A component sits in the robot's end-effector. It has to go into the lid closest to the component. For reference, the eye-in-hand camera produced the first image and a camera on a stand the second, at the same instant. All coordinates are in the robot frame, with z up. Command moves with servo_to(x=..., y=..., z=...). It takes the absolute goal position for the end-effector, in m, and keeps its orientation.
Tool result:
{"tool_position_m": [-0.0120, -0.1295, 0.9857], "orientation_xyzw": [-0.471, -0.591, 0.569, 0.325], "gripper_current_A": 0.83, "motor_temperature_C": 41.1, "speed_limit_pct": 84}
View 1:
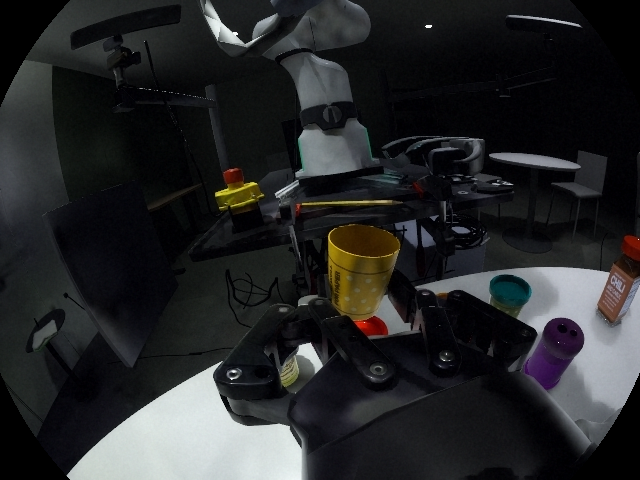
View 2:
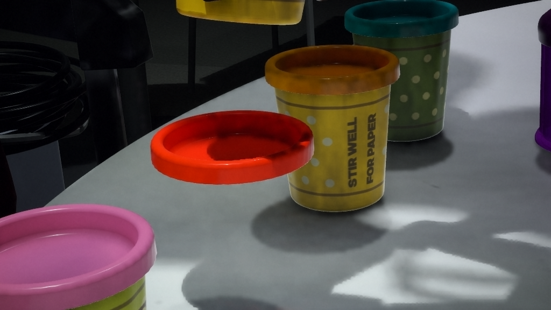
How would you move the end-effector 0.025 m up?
servo_to(x=-0.0120, y=-0.1295, z=1.0107)
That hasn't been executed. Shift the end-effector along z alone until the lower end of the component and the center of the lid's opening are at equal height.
servo_to(x=-0.0120, y=-0.1295, z=0.9479)
